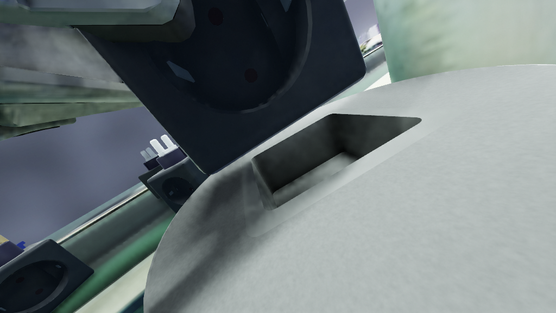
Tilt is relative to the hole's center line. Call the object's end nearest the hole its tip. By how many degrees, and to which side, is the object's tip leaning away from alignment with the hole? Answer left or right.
5 degrees, right
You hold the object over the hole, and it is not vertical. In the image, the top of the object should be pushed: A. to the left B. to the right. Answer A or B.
B
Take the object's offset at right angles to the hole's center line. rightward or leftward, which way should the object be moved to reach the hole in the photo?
rightward
